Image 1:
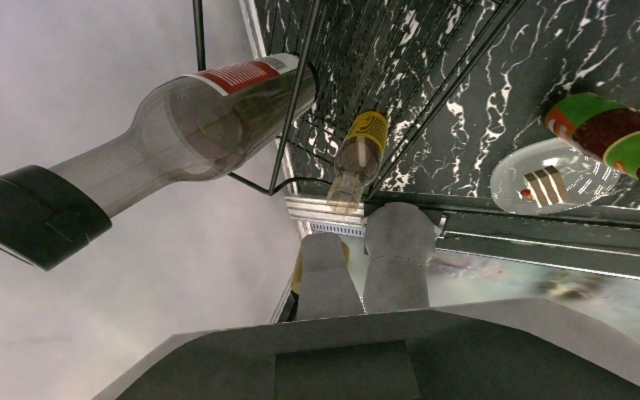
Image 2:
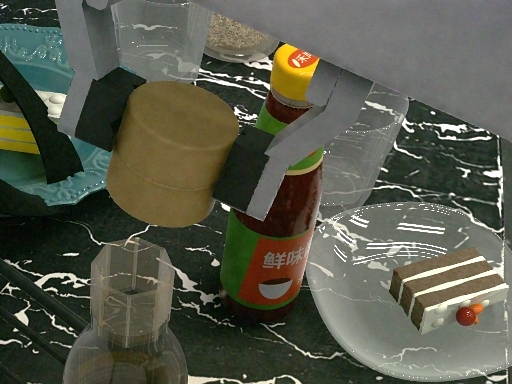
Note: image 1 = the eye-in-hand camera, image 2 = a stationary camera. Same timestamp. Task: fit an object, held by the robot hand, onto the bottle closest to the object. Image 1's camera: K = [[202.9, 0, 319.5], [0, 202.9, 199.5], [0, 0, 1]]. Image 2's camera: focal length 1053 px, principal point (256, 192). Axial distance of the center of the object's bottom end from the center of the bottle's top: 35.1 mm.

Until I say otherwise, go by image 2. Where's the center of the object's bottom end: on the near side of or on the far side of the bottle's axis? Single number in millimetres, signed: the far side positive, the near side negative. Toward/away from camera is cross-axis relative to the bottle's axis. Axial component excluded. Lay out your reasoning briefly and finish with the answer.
Image 2: leading end at (160, 190), bottle at (133, 267)
Image 1: leading end at (325, 247), bottle at (342, 202)
Let g be the gap along the axis, d the offset away from image 2's camera, and s the offset to the right in image 2
s ≈ 5.7 mm
In image 2 it looks 20.5 mm out along the axis: 0.66 g + 0.75 d - 0.01 s = 20.5
In image 1 it looks 28.6 mm out along the axis: 0.67 g - 0.36 d + 0.64 s = 28.6
Solving: g = 35.3 mm, d = -3.6 mm
=> -3.6
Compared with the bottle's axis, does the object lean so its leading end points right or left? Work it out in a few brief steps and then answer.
Leading end at (160, 190)
20 mm back along its center line: (178, 131)
If it were straight, that would be at (164, 134)
The difference has a component of 13.9 px right
At about 3.98 px/mm, that's 13.9 / 3.98 = 3.5 mm
Its back end leans asin(3.5 / 20) = 10° that way, so its leading end points left
=> Left
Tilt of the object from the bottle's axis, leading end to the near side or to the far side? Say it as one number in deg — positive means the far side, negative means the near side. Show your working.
If it were straight, the object would be seen about 46° from end-on
It's seen about 52° from end-on
Its back end leans 52 - 46 = 6° to the far side, so its leading end points to the near side
=> -6
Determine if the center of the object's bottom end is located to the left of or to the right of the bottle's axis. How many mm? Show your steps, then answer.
Leading end at (160, 190), bottle at (133, 267)
Gap along the axis ≈ 35.1 mm
Pushed straight on, it lands at (152, 277)
Its miss has a component of 20.0 px right
Scale that way ≈ 3.48 px/mm
Offset = 20.0 / 3.48 = 5.7 mm
=> Right, 5.7 mm
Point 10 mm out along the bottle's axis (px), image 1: (338, 212)
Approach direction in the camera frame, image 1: [0.32, -0.62, 0.72]
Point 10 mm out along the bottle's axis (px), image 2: (134, 243)
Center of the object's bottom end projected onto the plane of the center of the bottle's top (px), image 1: (339, 209)
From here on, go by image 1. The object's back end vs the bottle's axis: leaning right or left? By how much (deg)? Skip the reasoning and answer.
Right, 10 deg
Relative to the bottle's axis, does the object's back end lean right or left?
Right
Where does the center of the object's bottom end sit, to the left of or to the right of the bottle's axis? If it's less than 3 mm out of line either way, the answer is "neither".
neither
